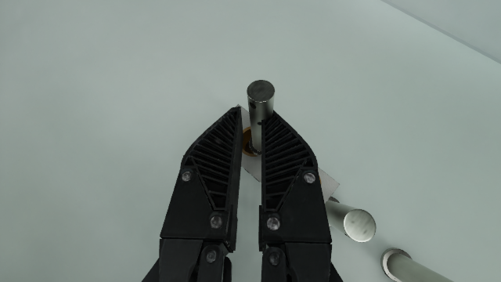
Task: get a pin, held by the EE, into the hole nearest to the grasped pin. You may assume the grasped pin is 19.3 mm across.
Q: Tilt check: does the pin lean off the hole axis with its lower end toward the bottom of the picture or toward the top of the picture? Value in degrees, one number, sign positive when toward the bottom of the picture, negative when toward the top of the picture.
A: 13
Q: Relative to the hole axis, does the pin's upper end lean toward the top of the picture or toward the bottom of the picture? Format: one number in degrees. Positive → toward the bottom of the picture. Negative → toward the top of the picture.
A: -13
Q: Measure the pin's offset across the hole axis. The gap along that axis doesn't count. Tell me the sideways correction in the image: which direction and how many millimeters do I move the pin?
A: Left, 6 mm
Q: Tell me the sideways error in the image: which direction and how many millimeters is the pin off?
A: Right, 6 mm
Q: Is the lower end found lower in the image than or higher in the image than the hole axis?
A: lower
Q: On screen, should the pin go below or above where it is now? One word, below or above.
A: above
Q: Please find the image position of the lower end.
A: x=261, y=144
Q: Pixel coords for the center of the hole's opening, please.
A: x=253, y=141
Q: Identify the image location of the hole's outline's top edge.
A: x=253, y=128
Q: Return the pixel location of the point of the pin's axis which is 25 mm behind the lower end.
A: x=261, y=129
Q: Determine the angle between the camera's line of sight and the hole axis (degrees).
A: 12 degrees
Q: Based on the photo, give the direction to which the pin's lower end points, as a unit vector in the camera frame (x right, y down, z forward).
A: [0.06, 0.42, 0.90]
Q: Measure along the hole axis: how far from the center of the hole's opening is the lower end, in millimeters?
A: Hard to tell when looking along the axis: probably 0 to 7 mm. A look from the side would settle it.
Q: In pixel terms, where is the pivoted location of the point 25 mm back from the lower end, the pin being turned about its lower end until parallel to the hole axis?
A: x=261, y=137
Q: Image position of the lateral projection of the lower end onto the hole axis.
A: x=253, y=140
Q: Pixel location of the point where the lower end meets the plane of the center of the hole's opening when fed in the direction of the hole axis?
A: x=261, y=145
